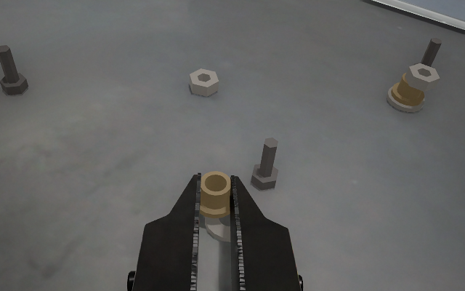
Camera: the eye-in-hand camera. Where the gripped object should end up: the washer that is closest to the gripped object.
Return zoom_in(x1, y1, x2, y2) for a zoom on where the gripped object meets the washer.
zoom_in(180, 150, 300, 270)
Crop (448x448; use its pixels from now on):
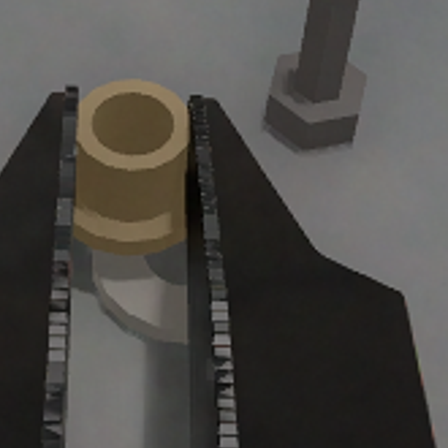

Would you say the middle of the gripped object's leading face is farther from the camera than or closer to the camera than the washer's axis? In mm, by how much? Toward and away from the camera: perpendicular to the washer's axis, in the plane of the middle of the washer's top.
farther, 3.5 mm

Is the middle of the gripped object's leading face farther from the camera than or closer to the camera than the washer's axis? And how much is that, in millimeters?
farther, 3.5 mm

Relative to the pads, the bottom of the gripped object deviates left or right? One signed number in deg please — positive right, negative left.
0

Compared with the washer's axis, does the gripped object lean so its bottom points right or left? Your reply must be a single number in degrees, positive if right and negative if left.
1

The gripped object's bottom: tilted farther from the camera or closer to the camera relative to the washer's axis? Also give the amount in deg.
closer, 1°
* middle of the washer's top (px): (183, 252)
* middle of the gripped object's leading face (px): (129, 190)
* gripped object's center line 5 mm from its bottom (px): (131, 154)
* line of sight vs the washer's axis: 36°
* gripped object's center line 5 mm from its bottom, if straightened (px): (132, 154)
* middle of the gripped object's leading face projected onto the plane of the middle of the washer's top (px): (127, 214)
